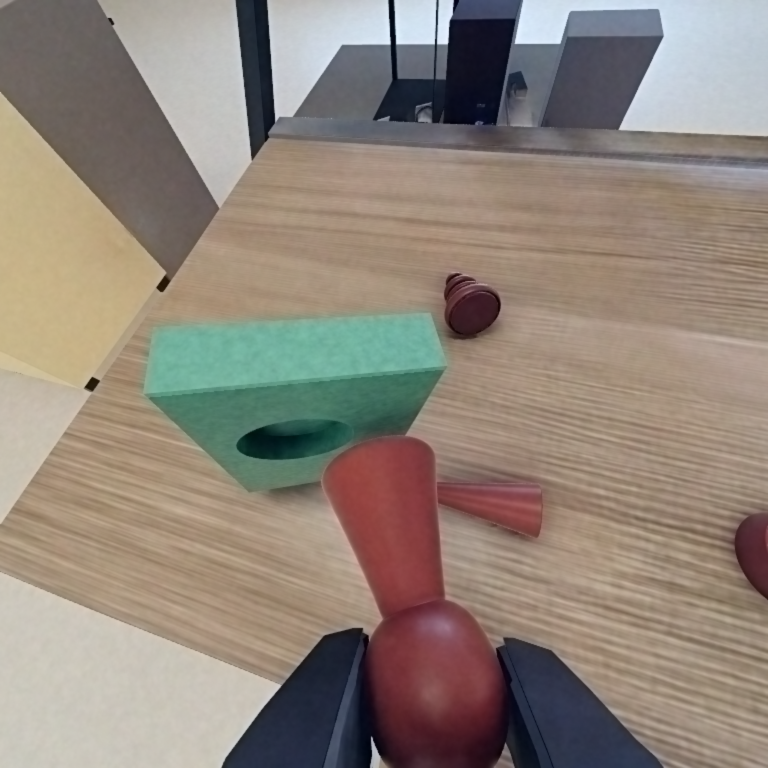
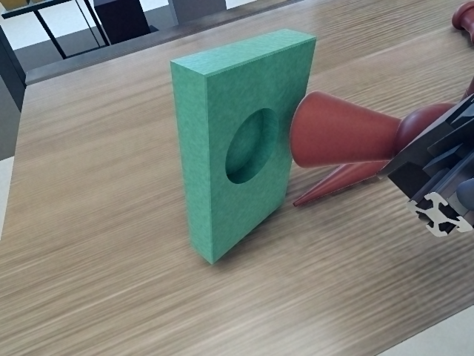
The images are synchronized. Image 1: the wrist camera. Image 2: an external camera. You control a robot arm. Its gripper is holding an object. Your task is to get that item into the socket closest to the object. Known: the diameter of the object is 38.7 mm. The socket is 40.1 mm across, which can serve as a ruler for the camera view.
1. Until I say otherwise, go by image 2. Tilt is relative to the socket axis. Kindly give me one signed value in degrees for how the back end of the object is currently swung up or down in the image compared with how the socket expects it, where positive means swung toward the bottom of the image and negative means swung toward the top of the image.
-13°
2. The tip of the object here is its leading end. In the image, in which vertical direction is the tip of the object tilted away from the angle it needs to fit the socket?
Down
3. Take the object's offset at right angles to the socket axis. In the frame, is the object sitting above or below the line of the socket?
Above
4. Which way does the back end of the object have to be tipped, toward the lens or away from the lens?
Away from the lens
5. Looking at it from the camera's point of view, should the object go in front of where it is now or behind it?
front
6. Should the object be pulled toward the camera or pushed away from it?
pulled
